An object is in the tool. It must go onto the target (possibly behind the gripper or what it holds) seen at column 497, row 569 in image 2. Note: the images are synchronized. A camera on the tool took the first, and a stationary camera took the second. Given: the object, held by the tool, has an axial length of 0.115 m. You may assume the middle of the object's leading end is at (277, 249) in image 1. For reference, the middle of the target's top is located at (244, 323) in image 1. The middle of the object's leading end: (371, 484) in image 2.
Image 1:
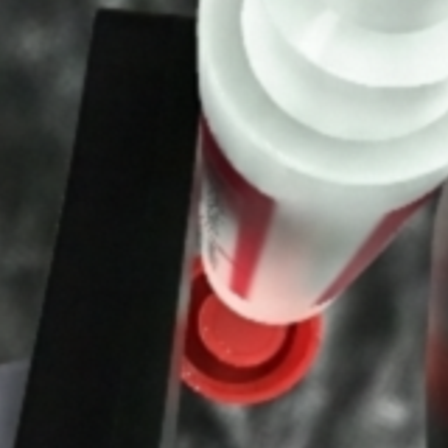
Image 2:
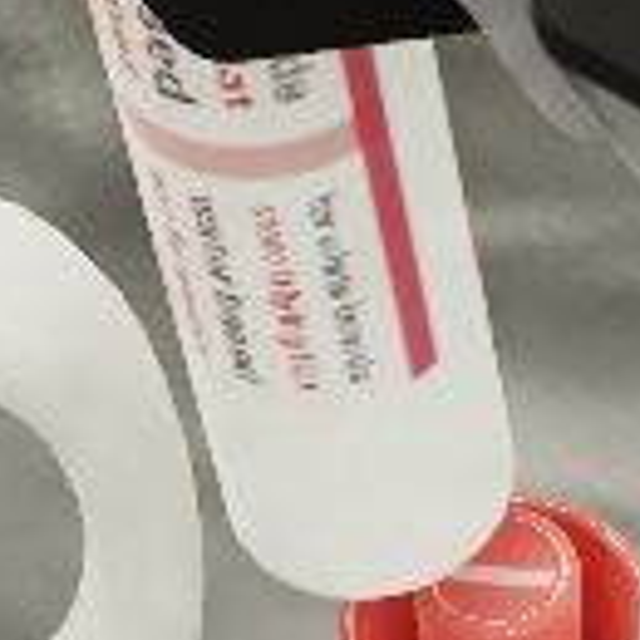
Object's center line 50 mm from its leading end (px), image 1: (307, 169)
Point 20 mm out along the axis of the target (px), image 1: (260, 324)
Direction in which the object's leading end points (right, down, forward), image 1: [-0.02, 0.15, 0.99]
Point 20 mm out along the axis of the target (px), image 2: (486, 355)
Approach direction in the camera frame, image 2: [0.03, 0.60, 0.80]
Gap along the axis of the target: 1.3 mm
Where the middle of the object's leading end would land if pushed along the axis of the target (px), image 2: (372, 497)
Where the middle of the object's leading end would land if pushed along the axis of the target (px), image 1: (276, 249)
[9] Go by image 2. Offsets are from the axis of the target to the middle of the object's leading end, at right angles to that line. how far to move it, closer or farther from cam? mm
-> closer, 5.7 mm
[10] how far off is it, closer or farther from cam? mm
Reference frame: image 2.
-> farther, 5.7 mm
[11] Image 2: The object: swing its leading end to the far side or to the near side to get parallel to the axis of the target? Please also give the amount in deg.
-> Near side, 1°
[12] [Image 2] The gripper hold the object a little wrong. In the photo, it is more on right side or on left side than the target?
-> Left side
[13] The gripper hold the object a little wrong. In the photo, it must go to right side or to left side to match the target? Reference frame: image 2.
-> Right side
